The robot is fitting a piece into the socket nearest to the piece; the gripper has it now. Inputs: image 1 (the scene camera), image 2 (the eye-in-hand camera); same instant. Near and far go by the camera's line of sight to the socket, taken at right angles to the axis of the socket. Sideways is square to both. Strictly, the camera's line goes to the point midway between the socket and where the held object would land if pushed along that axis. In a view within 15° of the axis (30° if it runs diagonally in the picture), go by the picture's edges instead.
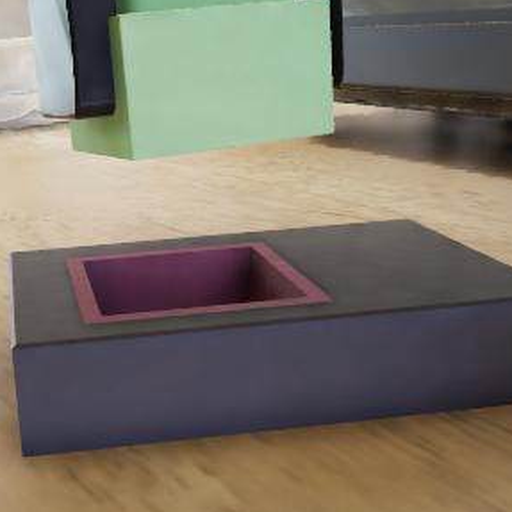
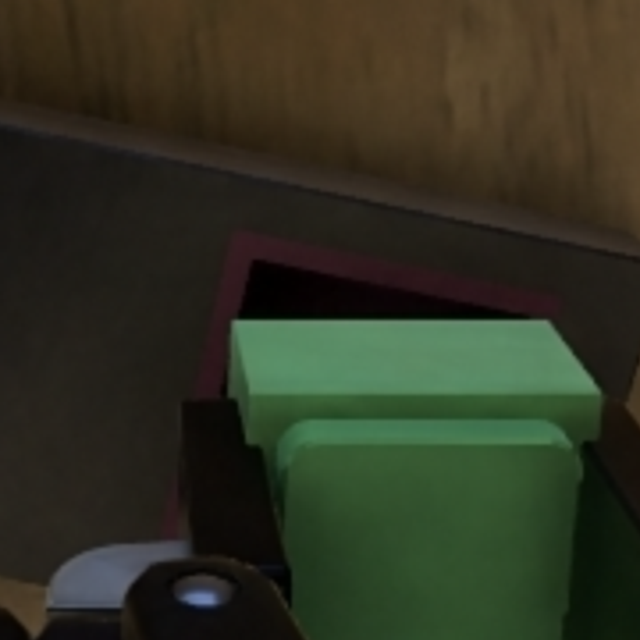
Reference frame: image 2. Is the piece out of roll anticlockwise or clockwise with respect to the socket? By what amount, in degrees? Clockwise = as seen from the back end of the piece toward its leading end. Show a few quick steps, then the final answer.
Across its leading end, its midline runs from [225, 464] to [534, 464]
Matched to the socket, that would run from [229, 435] to [529, 492]
So it's rolled about 11° anticlockwise
Answer: 11° anticlockwise
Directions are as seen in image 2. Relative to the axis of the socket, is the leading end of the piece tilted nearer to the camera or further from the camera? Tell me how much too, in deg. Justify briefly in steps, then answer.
Leading end at [380, 464]
20 mm back along its center line: [417, 554]
If it were straight, that would be at [412, 541]
The difference has a component of 15.1 px further from the camera
At about 10.15 px/mm, that's 15.1 / 10.15 = 1.5 mm
Its back end leans asin(1.5 / 20) = 4° that way, so its leading end points nearer to the camera
Answer: 4° nearer
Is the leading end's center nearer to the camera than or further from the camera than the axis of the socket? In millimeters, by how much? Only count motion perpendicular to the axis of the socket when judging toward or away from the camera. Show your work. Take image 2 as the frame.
Image 2: leading end at [380, 464], socket at [357, 420]
Image 1: leading end at [193, 142], socket at [185, 277]
Let g be the gap along the axis, d the offset away from image 2's camera, and s the offset to the right in image 2
s ≈ 0.5 mm
In image 2 it looks 5.0 mm out along the axis: 0.35 g + 0.94 d = 5.0
In image 1 it looks 21.3 mm out along the axis: 0.96 g + 0.2 d - 0.21 s = 21.3
Solving: g = 23.0 mm, d = -3.2 mm
Answer: 3.2 mm nearer
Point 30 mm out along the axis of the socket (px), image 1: [179, 96]
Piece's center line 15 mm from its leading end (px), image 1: [186, 44]
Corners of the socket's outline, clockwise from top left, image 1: [82, 261], [251, 246], [309, 296], [101, 316]
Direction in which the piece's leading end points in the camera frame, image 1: [0.10, 0.96, 0.26]
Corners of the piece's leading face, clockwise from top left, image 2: [230, 318], [549, 319], [521, 601], [220, 601]
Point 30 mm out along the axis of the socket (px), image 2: [397, 519]
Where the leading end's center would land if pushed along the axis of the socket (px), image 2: [351, 394]
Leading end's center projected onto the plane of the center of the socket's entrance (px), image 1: [197, 281]
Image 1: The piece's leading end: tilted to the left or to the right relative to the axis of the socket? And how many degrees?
3° right
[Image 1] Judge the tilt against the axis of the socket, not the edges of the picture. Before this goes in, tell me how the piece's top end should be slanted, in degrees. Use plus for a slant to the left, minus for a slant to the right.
-3°
